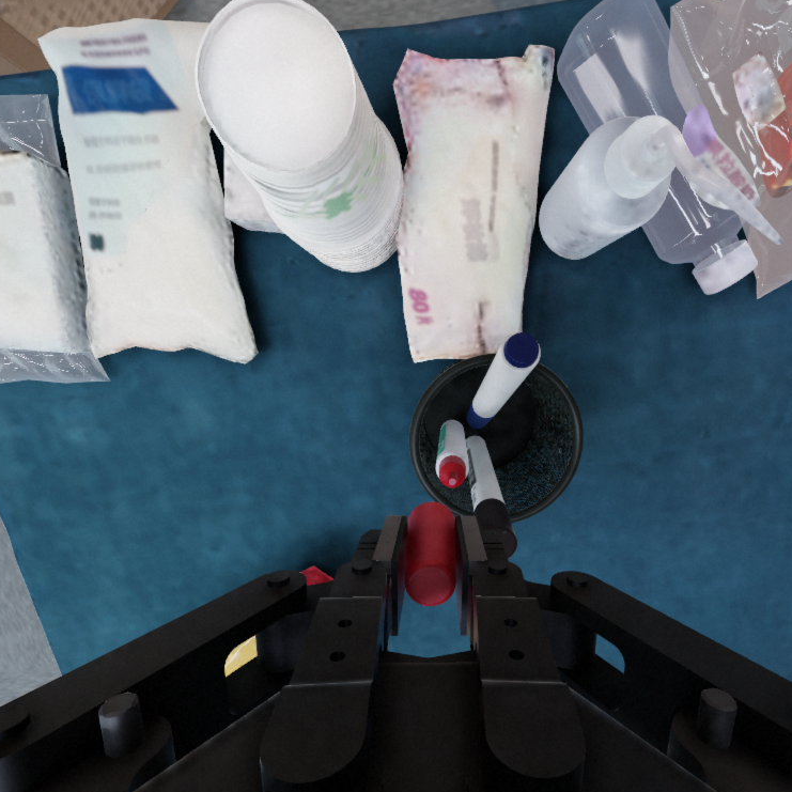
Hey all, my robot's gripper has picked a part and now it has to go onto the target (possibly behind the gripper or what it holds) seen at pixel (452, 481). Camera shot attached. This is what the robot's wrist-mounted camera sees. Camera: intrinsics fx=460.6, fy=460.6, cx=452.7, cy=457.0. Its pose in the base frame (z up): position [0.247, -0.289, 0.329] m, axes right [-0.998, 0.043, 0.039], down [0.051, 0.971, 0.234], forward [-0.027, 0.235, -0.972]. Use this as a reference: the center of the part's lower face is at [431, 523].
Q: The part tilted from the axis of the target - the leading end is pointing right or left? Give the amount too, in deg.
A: 0°
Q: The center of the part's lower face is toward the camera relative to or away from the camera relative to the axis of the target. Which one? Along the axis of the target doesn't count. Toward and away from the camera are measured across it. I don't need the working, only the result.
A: away
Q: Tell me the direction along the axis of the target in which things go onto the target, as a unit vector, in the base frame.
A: [0.00, 0.00, -1.00]
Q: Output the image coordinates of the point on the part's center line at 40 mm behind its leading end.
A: [430, 578]
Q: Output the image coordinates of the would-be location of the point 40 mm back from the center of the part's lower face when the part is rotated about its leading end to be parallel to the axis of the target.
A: [430, 576]
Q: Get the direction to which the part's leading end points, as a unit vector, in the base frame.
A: [0.00, -0.02, -1.00]
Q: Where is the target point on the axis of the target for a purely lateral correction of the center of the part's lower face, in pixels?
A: [455, 507]
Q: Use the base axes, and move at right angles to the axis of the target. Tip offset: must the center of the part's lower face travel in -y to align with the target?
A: yes
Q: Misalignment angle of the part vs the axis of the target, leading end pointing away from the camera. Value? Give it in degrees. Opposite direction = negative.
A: -1
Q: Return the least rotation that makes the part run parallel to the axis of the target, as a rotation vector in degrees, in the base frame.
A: [1, 0, 0]
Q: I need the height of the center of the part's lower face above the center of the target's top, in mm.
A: 33 mm
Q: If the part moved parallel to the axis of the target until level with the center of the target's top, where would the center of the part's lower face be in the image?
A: [432, 495]
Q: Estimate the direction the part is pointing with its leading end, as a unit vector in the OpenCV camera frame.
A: [-0.04, -0.26, 0.97]
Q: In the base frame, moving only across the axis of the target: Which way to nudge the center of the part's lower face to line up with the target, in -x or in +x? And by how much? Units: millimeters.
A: -x, 9 mm
